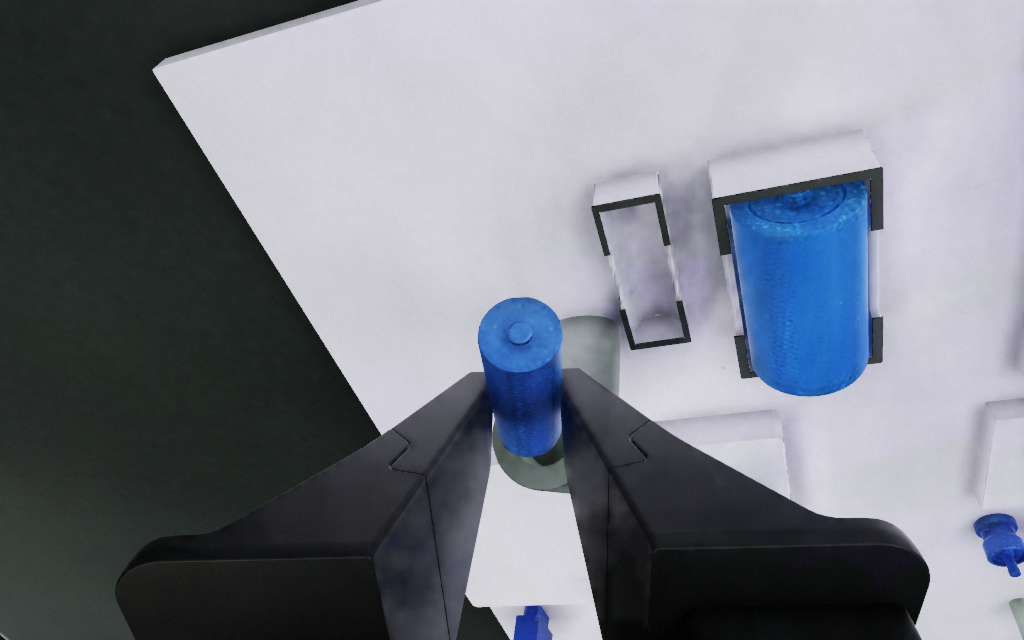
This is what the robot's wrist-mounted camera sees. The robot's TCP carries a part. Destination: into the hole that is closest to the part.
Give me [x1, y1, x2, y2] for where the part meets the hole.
[350, 300, 630, 580]
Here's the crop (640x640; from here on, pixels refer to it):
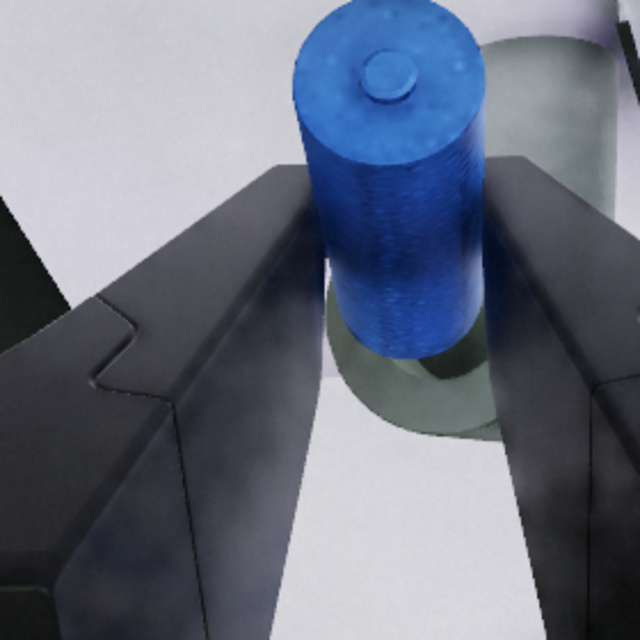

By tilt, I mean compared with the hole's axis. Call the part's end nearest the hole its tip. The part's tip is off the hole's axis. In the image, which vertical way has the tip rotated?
Down

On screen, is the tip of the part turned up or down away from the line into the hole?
down

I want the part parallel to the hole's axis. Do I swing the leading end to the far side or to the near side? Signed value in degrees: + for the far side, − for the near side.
-10

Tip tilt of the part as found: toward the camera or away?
As found, the tip is tilted 10° away from the camera.

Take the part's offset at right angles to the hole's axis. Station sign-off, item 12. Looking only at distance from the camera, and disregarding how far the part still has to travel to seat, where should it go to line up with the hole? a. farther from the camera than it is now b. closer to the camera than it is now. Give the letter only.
a
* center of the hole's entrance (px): (439, 308)
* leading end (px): (409, 291)
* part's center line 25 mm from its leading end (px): (398, 199)
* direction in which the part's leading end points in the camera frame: [0.06, 0.45, 0.89]
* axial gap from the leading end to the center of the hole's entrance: 19 mm
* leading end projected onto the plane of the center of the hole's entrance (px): (461, 310)
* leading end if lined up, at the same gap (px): (386, 289)
